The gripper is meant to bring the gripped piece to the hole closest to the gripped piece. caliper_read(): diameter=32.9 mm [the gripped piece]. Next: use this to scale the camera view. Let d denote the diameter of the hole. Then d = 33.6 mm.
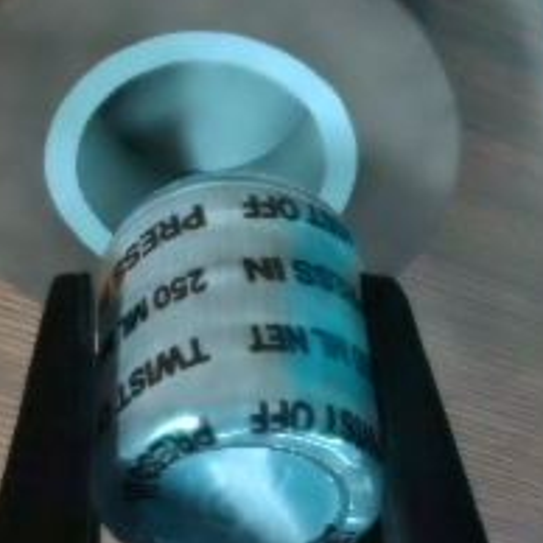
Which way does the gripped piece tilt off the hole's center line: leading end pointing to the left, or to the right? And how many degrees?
left, 0.1°
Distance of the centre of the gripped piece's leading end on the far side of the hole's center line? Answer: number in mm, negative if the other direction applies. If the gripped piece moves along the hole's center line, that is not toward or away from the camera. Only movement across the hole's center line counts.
4.5
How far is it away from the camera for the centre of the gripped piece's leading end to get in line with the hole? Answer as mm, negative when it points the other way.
-4.5
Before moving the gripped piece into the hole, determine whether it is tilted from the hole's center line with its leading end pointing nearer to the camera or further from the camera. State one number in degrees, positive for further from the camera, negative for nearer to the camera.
-4.7
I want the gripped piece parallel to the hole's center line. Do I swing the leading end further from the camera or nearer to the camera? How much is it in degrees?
further, 4.7°
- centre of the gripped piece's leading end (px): (230, 256)
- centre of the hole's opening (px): (201, 168)
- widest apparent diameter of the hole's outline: 250 px
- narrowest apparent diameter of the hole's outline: 201 px
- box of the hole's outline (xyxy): [75, 60, 326, 261]
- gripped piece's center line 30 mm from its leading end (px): (237, 455)
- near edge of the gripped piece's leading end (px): (229, 163)
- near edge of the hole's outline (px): (198, 60)
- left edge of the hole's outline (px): (75, 171)
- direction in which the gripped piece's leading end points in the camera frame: [-0.02, -0.65, 0.76]
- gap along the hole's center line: 13.1 mm
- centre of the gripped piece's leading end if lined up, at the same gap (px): (201, 230)
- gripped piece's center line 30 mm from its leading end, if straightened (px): (237, 440)
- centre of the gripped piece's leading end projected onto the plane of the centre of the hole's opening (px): (228, 194)
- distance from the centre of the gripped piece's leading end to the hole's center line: 5.7 mm
